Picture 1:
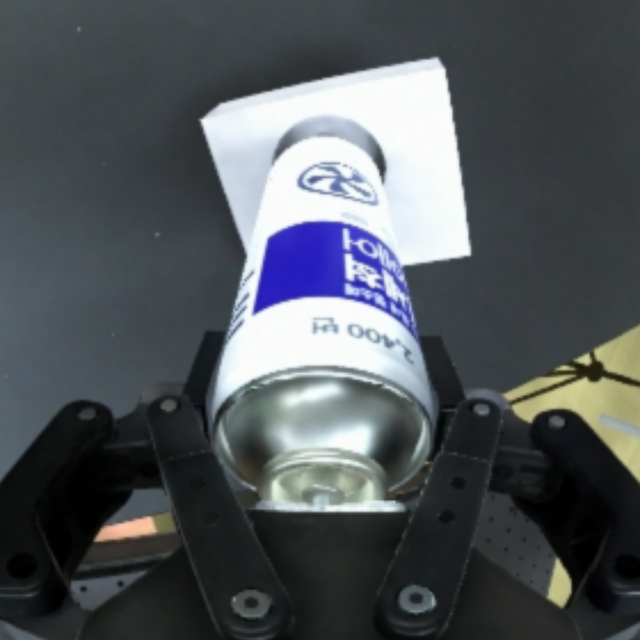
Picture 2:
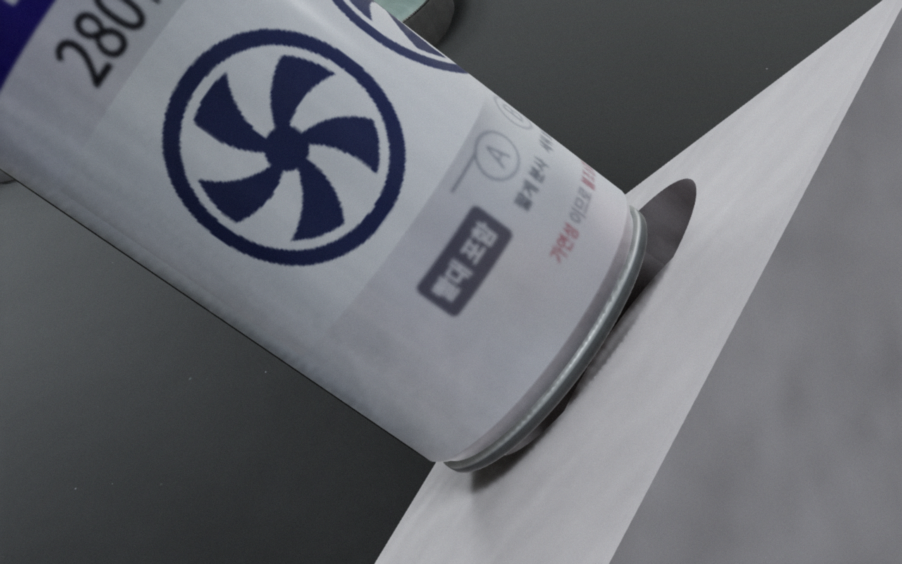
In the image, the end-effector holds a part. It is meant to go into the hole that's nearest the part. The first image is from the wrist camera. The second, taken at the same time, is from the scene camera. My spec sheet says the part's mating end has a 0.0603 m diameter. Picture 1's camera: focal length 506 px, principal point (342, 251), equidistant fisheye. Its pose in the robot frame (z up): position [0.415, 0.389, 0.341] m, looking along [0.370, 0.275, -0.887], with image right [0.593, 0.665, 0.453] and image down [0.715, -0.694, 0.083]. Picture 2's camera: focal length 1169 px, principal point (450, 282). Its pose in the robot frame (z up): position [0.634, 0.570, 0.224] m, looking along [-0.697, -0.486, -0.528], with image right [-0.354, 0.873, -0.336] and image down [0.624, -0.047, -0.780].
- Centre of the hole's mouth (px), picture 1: (328, 170)
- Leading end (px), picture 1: (324, 187)
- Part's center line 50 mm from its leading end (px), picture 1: (324, 232)
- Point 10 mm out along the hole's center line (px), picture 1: (326, 177)
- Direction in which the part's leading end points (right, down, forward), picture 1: [-0.03, -0.51, 0.86]
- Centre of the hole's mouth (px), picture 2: (590, 315)
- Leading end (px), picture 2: (544, 339)
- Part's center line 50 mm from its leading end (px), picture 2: (322, 179)
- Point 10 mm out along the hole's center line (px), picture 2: (546, 284)
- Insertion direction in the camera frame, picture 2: [0.82, 0.57, 0.09]
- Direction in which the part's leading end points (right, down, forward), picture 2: [0.80, 0.57, 0.20]
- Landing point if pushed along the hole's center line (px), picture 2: (563, 353)
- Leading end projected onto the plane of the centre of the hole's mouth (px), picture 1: (325, 184)
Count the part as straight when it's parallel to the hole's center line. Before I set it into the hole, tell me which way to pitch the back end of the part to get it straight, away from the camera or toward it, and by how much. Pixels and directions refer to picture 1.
Away from the camera by 2°
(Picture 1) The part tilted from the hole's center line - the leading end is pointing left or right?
Left
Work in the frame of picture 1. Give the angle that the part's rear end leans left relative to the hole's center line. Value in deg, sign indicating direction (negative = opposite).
-6
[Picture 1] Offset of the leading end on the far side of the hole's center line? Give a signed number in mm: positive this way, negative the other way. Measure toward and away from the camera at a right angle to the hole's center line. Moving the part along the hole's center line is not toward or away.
+9
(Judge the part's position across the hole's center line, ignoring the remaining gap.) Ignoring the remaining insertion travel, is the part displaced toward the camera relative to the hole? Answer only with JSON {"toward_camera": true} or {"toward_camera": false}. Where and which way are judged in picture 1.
{"toward_camera": false}
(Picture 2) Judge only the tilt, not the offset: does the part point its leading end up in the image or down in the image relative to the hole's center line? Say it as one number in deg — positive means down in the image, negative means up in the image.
+1
